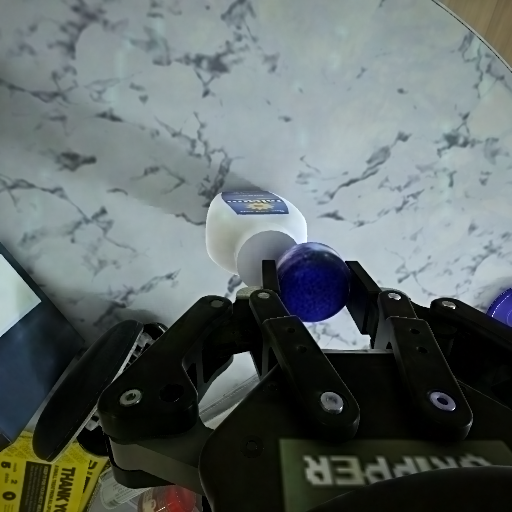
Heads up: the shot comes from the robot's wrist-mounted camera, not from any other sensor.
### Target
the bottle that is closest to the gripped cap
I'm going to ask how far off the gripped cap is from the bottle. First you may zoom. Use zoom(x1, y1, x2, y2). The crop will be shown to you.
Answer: zoom(180, 140, 380, 340)
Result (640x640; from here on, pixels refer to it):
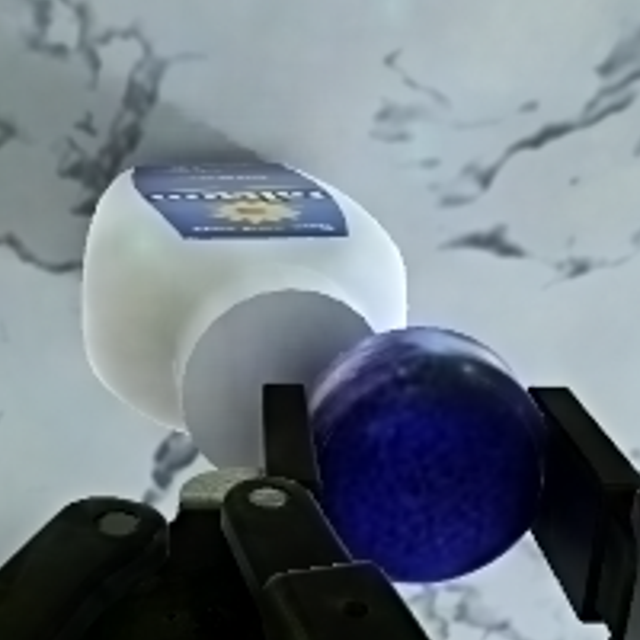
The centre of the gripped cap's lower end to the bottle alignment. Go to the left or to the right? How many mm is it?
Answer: 20.0 mm left
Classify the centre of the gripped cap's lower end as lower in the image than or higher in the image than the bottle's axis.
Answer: lower
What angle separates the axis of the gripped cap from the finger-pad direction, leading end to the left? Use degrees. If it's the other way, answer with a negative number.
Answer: 0
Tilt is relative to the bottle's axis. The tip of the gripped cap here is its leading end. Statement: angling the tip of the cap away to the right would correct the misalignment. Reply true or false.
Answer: false
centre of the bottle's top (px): (286, 391)
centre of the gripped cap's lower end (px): (410, 437)
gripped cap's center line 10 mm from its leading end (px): (421, 464)
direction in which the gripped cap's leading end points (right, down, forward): [-0.02, -0.36, 0.93]
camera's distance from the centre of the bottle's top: 17.1 cm
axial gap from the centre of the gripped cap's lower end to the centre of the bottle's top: 7.9 mm
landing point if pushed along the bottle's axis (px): (397, 420)
